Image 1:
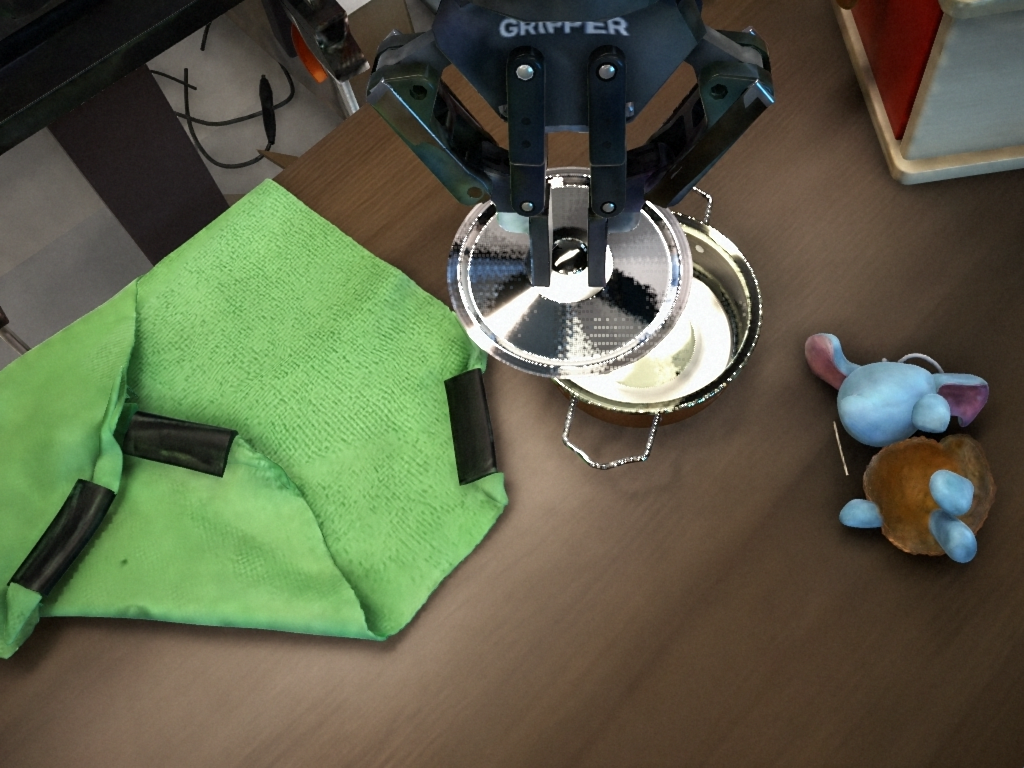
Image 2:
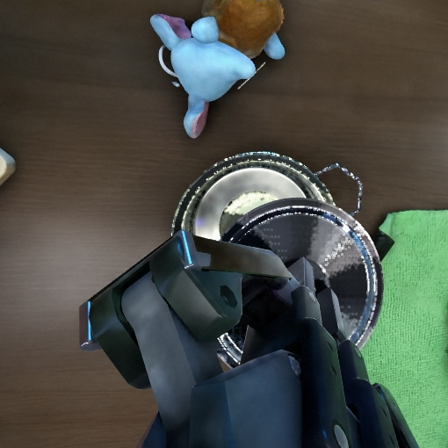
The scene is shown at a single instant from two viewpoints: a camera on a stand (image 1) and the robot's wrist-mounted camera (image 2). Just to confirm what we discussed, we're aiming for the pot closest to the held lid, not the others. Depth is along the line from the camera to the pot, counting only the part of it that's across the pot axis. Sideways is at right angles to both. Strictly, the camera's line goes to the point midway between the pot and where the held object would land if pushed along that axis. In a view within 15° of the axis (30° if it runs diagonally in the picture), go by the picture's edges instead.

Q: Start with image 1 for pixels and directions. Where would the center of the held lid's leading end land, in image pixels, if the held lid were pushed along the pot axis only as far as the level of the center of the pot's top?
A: (572, 301)

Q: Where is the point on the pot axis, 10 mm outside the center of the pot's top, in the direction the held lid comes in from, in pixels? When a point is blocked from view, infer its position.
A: (641, 293)

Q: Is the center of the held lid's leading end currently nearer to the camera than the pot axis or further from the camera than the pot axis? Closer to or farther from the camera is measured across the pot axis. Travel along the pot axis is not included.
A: further

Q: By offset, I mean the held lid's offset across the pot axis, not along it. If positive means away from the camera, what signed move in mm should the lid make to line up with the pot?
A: -3 mm

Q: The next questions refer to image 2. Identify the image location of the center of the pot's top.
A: (260, 236)

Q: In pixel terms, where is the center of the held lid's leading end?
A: (296, 290)

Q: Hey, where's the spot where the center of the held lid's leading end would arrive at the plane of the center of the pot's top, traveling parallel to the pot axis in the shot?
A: (287, 274)

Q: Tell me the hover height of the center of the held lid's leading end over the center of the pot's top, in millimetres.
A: 25

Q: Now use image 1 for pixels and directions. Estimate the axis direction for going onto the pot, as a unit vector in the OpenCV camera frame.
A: [0.10, 0.44, 0.89]

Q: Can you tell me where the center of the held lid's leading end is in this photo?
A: (569, 270)

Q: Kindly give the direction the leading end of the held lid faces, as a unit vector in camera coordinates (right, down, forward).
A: [0.06, 0.41, 0.91]

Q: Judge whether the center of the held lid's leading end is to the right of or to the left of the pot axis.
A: left

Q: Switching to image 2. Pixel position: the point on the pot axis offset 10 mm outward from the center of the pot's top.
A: (261, 240)

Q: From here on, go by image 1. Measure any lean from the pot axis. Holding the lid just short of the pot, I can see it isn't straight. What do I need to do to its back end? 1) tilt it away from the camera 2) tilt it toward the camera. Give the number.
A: 1

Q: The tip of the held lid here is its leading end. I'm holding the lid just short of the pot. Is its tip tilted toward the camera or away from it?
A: Away from the camera.

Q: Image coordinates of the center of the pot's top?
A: (641, 305)

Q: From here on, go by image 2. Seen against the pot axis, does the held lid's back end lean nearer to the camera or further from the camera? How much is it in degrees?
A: 2.7° nearer

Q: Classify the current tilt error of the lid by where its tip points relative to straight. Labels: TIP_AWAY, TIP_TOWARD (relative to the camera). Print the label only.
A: TIP_AWAY
